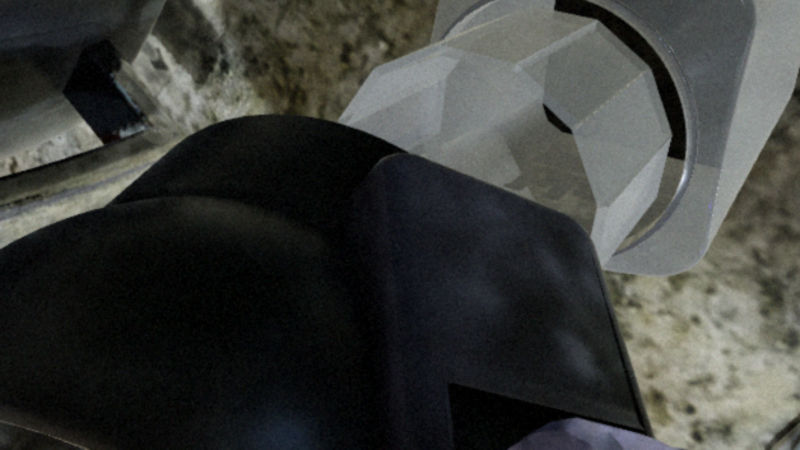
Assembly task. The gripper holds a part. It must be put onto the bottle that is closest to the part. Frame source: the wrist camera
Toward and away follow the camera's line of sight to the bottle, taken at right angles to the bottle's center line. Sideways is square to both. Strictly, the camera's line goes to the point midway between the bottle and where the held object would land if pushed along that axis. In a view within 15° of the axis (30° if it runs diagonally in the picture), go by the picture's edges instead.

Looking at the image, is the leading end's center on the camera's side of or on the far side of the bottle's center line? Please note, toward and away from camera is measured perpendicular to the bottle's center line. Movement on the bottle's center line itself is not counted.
far side
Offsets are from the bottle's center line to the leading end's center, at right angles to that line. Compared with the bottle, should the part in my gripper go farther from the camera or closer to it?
It should go closer to the camera.
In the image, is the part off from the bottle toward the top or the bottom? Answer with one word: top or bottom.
bottom
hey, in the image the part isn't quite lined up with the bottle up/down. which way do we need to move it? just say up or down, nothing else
up
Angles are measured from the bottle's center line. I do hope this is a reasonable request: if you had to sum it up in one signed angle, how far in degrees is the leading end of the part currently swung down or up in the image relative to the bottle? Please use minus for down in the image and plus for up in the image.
+14.3°
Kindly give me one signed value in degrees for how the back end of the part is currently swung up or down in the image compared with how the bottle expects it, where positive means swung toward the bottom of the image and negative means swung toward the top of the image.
+14.3°
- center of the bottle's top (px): (457, 197)
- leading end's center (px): (325, 307)
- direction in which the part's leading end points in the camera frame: [0.34, -0.49, 0.80]
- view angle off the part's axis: 46.5°
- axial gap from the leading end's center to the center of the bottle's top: 29.8 mm
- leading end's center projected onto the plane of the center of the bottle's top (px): (449, 211)
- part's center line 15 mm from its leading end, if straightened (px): (234, 378)
